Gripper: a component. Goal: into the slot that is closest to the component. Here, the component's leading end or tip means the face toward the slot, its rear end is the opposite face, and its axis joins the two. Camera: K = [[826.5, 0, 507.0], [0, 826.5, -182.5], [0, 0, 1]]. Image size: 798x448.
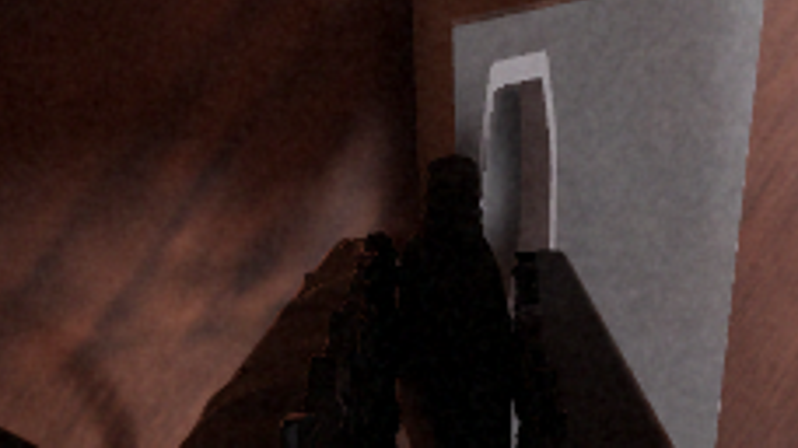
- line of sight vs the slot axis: 49°
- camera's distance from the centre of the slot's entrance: 11.2 cm

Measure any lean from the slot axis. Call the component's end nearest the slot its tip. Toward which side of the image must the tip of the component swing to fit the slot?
Right

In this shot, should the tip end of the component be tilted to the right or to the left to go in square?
It should be tilted to the right.
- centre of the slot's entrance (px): (517, 237)
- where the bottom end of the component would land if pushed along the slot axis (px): (419, 286)
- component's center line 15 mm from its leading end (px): (477, 420)
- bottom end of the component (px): (430, 316)
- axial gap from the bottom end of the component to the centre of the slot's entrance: 4.2 mm

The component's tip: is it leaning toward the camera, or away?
away
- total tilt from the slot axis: 10°
